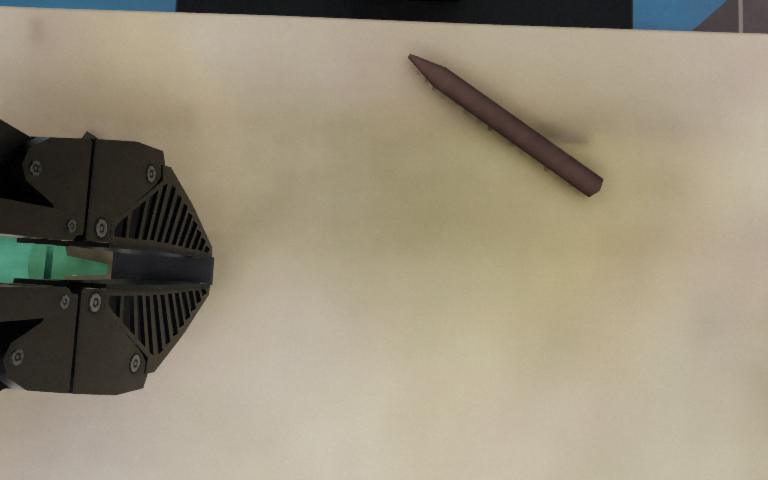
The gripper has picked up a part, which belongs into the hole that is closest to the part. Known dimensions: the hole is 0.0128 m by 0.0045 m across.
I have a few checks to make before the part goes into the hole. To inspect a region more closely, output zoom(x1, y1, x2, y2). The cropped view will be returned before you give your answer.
zoom(0, 140, 240, 380)
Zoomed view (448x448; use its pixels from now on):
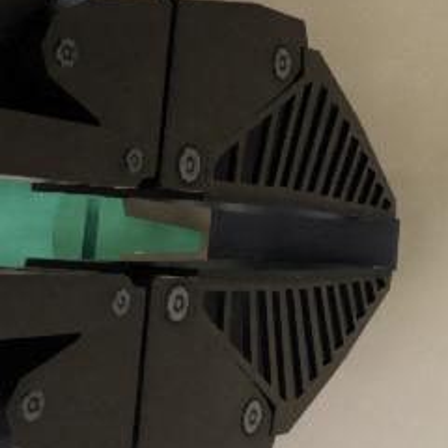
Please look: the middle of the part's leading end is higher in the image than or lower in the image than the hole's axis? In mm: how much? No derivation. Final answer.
higher, 1 mm
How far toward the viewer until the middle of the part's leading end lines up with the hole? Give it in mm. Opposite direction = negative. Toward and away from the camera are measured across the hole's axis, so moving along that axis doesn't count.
0
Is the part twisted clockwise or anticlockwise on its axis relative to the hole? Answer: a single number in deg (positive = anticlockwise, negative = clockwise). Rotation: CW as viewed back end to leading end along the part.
2
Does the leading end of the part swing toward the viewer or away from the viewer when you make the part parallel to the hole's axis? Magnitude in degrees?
toward, 6°
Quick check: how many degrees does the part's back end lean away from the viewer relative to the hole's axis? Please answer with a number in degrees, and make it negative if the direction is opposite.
-6
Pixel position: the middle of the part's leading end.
(210, 234)
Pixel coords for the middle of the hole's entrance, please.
(90, 231)
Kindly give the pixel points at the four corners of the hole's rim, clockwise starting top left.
(87, 197), (100, 199), (93, 264), (80, 263)
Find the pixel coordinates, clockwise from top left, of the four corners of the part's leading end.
(210, 208), (215, 208), (210, 259), (206, 259)
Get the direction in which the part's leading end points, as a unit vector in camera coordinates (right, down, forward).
[-0.99, -0.05, 0.11]
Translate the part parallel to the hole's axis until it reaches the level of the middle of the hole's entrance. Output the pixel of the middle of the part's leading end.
(89, 227)
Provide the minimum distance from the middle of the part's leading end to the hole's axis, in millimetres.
1 mm
